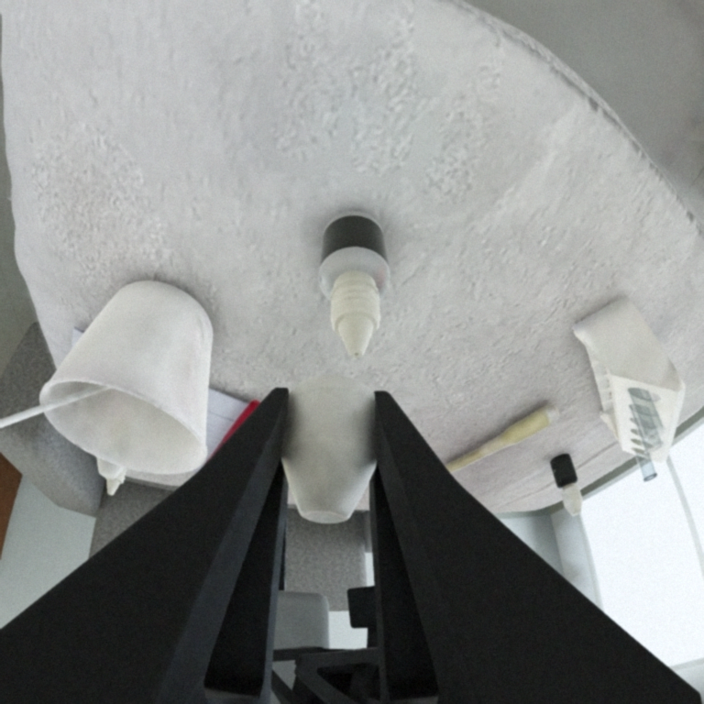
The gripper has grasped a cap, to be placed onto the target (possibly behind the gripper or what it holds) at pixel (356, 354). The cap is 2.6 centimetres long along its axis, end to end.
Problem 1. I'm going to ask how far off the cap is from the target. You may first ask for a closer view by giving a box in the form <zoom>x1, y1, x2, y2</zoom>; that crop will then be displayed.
<zoom>210, 340, 460, 590</zoom>
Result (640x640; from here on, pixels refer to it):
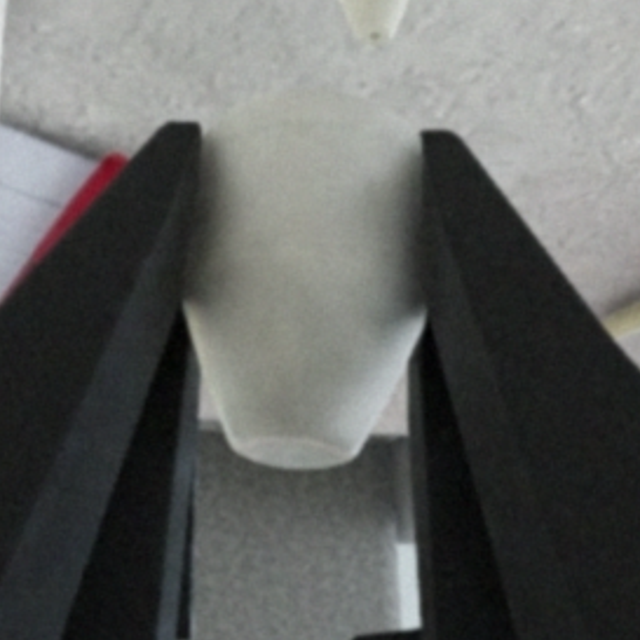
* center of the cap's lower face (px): (315, 161)
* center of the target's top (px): (375, 35)
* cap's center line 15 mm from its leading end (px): (303, 319)
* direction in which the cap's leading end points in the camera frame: [0.03, -0.71, 0.70]
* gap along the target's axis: 16 mm
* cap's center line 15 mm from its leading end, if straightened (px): (318, 324)
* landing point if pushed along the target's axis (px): (313, 24)
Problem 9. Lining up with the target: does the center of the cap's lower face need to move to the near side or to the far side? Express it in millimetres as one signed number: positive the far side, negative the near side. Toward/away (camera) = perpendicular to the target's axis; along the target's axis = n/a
2
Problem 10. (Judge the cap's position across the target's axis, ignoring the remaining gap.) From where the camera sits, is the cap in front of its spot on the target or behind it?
in front
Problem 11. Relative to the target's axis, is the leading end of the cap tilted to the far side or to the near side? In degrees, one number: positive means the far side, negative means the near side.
3
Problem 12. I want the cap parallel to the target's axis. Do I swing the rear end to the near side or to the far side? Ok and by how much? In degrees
far side, 3°
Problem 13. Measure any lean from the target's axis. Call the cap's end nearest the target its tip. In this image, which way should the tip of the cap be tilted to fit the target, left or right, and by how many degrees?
Left, 4 degrees
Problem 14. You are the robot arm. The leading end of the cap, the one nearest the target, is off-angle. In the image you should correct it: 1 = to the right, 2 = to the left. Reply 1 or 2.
2
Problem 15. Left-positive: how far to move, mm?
-6 mm
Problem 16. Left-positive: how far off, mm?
6 mm
